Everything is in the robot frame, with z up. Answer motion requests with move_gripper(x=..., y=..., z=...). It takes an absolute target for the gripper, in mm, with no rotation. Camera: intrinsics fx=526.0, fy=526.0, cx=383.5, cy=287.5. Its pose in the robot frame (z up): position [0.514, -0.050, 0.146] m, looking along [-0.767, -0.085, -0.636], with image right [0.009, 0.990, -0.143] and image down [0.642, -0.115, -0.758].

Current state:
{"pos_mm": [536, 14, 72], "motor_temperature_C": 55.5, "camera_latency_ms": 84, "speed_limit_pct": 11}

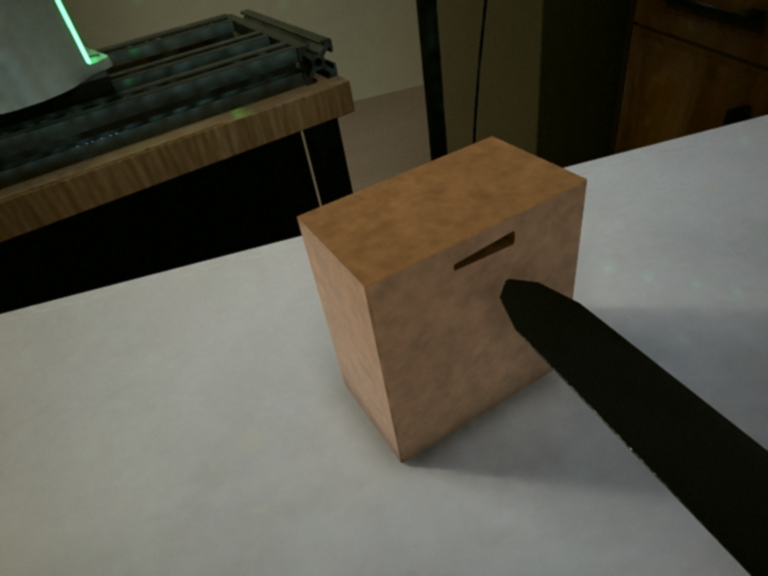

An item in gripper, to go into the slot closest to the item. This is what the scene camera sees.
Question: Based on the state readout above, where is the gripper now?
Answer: [536, 14, 72]

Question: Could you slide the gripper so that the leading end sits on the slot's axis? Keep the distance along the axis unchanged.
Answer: move_gripper(x=535, y=16, z=72)
